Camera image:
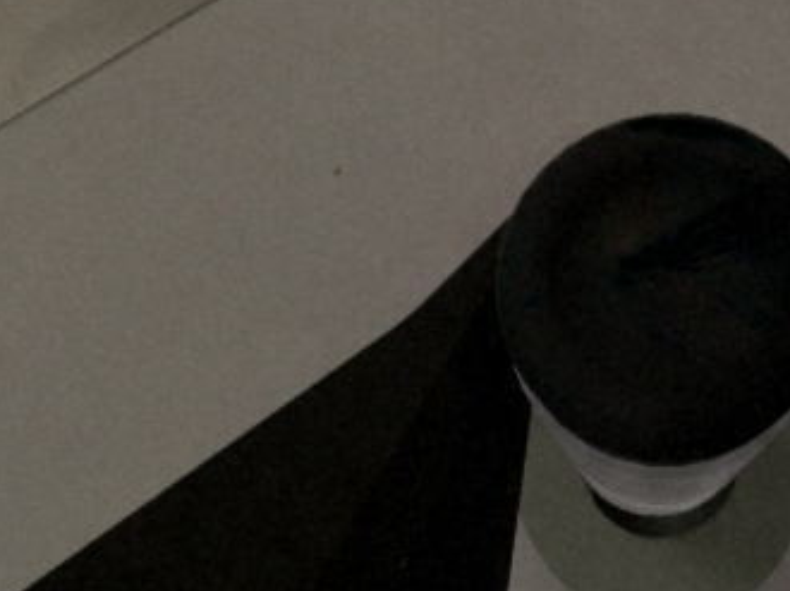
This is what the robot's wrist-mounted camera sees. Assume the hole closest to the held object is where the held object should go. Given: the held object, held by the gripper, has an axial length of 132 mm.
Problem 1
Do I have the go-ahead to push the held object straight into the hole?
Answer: No. Swing the held object's back end 6 degrees toward the top of the picture, pivoting on its bottom. Then guide it straight in.
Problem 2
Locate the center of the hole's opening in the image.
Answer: x=660, y=446
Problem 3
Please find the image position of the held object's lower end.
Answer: x=657, y=416
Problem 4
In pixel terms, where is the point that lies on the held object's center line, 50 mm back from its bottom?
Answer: x=648, y=385
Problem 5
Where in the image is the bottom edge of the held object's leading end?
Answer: x=658, y=520
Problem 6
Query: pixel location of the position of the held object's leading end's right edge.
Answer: x=748, y=415
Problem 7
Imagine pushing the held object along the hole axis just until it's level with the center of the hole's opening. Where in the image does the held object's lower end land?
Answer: x=659, y=447
